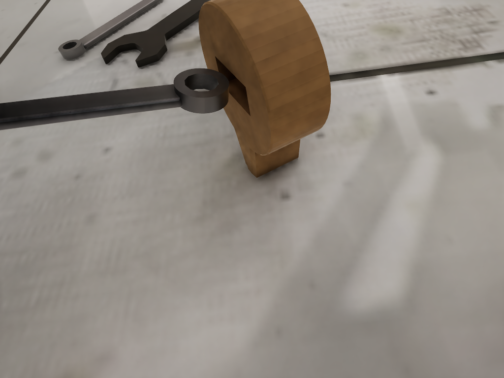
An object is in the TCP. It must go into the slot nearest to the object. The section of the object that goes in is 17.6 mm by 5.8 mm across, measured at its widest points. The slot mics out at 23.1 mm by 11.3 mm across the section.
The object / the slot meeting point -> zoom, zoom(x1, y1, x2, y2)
zoom(30, 0, 330, 300)
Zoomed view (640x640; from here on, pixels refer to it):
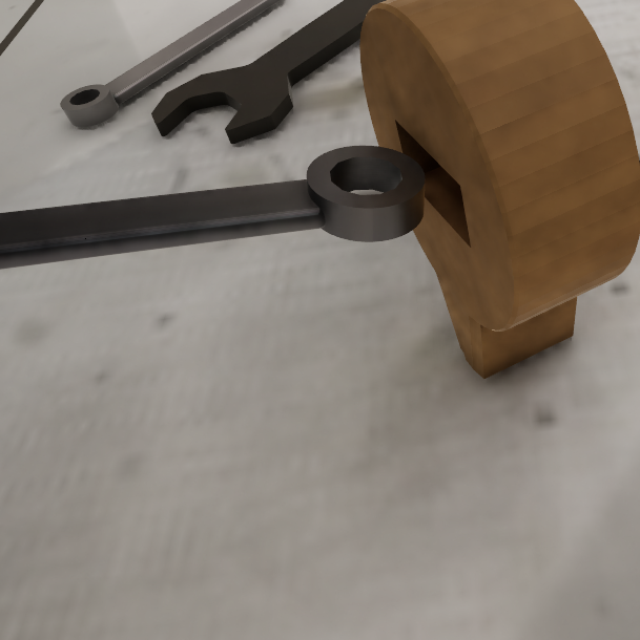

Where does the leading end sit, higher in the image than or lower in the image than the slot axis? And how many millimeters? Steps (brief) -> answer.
Leading end at (421, 185), slot at (432, 182)
Gap along the axis ≈ 1.7 mm
Pushed straight in, it lands at (431, 181)
Its miss has a component of 1.0 px toward the top of the picture
Scale that way ≈ 6.63 px/mm
Offset = 1.0 / 6.63 = 0.2 mm
Final answer: 0.2 mm higher

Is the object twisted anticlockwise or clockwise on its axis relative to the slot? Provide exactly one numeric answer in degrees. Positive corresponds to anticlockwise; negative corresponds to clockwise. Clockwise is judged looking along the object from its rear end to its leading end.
-3

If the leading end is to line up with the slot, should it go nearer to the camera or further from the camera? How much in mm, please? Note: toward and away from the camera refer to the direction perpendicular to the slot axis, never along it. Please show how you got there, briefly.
Leading end at (421, 185), slot at (432, 182)
Gap along the axis ≈ 1.7 mm
Pushed straight in, it lands at (431, 181)
Its miss has a component of 0.3 px further from the camera
Scale that way ≈ 1.77 px/mm
Offset = 0.3 / 1.77 = 0.2 mm
Final answer: 0.2 mm nearer

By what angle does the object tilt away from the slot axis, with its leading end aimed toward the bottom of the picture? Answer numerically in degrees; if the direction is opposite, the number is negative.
15
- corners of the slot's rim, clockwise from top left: (394, 119), (460, 185), (471, 248), (408, 179)
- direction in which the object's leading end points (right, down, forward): [0.94, -0.20, 0.29]
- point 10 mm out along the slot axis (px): (374, 206)
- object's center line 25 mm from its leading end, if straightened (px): (272, 248)
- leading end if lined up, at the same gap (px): (422, 186)
